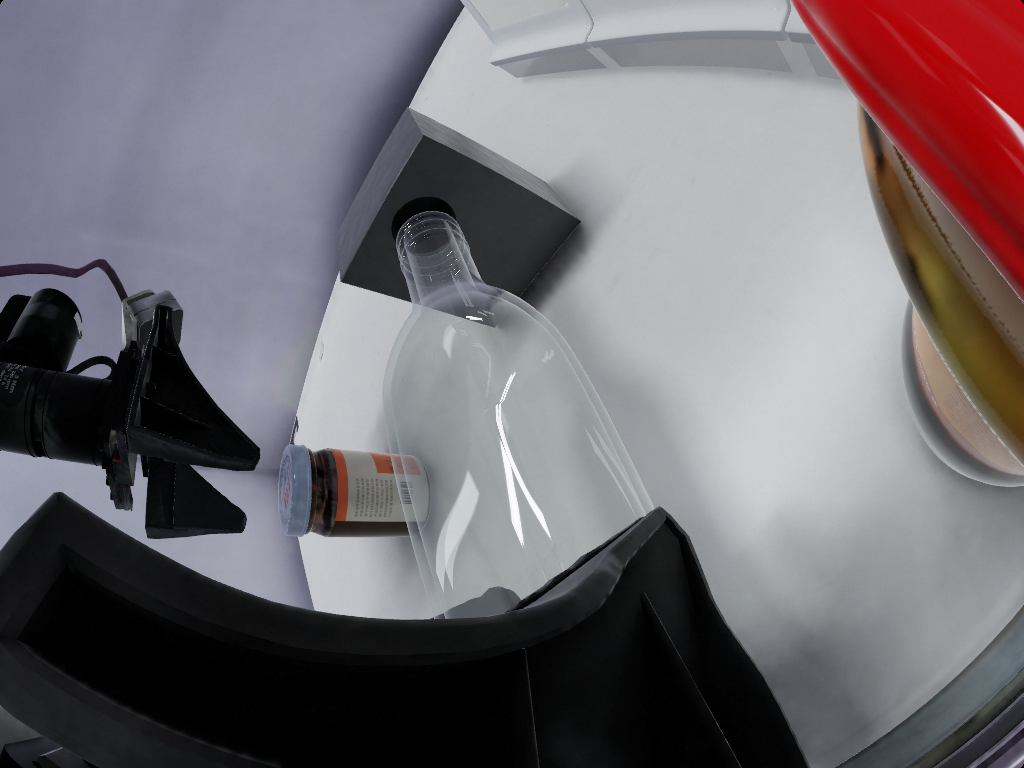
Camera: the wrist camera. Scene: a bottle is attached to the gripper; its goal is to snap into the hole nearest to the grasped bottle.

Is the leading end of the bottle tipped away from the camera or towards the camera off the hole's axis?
towards
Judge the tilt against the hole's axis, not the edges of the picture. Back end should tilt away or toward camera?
toward
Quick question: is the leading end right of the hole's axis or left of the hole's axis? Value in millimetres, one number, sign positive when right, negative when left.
0
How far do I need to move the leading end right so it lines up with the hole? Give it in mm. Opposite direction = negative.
0
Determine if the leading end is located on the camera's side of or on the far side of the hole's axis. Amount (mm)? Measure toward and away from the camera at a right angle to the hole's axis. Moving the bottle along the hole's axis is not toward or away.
0 mm
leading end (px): (427, 236)
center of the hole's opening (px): (424, 226)
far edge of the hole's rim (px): (433, 251)
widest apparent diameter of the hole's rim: 66 px
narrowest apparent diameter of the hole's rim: 55 px
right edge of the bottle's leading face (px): (458, 225)
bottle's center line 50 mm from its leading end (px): (454, 313)
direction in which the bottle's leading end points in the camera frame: [-0.33, -0.80, 0.51]
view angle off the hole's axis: 31.4°
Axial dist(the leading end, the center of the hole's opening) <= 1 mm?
no
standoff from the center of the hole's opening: 10 mm
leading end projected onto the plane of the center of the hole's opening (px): (423, 225)
